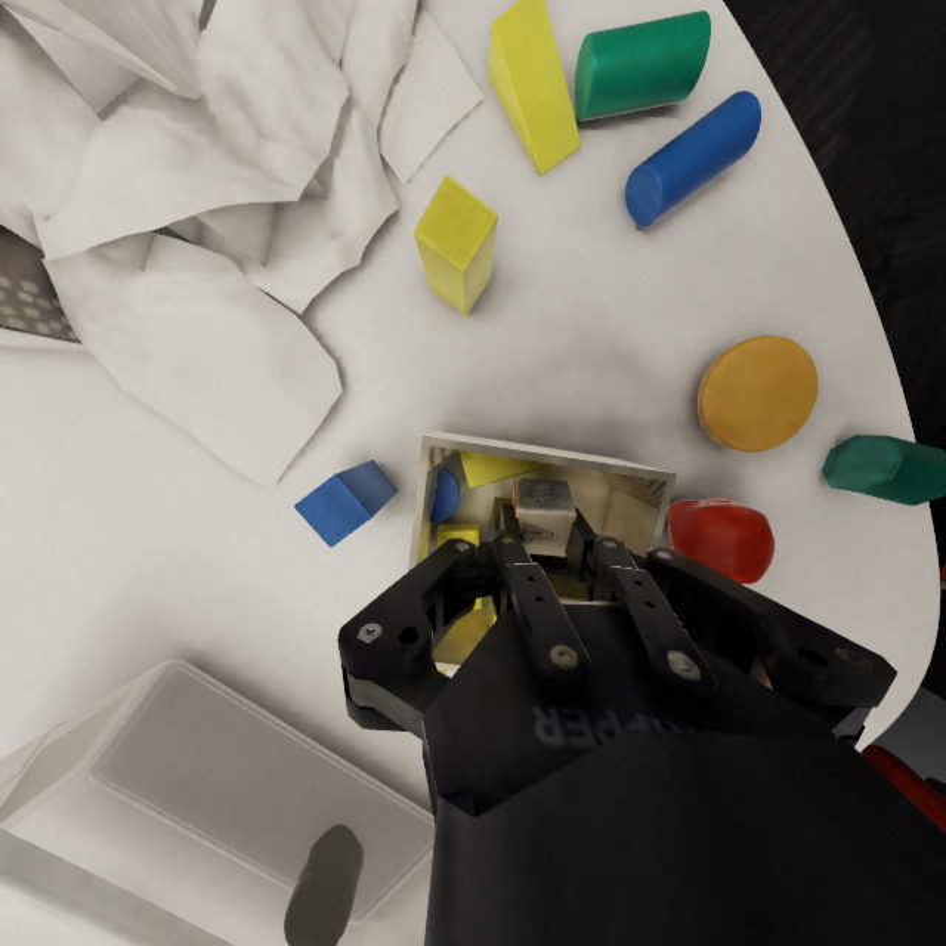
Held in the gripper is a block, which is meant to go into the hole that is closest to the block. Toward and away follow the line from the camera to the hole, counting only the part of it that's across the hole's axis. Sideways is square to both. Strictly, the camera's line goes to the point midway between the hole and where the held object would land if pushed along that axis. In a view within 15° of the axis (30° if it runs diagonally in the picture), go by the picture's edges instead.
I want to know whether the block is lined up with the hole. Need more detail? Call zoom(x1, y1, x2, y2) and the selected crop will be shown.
zoom(450, 460, 600, 610)
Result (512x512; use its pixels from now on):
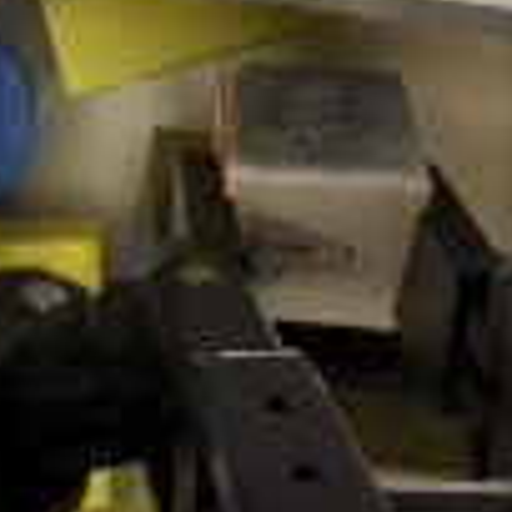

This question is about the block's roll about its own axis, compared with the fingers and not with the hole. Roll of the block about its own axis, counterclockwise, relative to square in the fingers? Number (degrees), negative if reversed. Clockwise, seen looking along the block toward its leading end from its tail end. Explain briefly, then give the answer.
Across its leading end, its midline runs from [206, 250] to [382, 264]
Square in the fingers, that would run from [206, 254] to [381, 261]
So it's rolled about 3° clockwise
Final answer: -3

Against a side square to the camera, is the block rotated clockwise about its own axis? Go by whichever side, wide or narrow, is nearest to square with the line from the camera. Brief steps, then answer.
Across its leading end, its midline runs from [206, 250] to [382, 264]
Square to the camera, that would run from [208, 239] to [382, 277]
So it's rolled about 11° counterclockwise
Final answer: No

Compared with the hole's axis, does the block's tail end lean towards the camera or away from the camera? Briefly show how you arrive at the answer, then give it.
If it were straight, the block would be seen about 39° from end-on
It's seen about 47° from end-on
Its tail end leans 47 - 39 = 8° away from the camera, so its leading end points towards the camera
Final answer: Away

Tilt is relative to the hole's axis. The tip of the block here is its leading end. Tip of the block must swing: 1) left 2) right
1

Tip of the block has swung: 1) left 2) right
2

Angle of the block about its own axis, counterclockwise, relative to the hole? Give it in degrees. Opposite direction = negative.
-3

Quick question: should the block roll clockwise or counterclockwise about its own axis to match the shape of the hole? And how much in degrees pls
3 degrees counterclockwise

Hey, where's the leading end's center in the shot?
[293, 257]

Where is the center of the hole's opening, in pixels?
[288, 276]

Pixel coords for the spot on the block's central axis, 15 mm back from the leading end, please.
[305, 190]

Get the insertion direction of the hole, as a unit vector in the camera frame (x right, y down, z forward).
[-0.10, 0.73, 0.68]

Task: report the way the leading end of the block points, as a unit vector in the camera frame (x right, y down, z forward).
[-0.02, 0.84, 0.54]

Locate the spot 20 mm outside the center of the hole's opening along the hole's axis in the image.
[319, 204]

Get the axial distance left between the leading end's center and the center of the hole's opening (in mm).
4.7

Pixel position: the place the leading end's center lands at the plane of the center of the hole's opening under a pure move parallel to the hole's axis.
[287, 273]
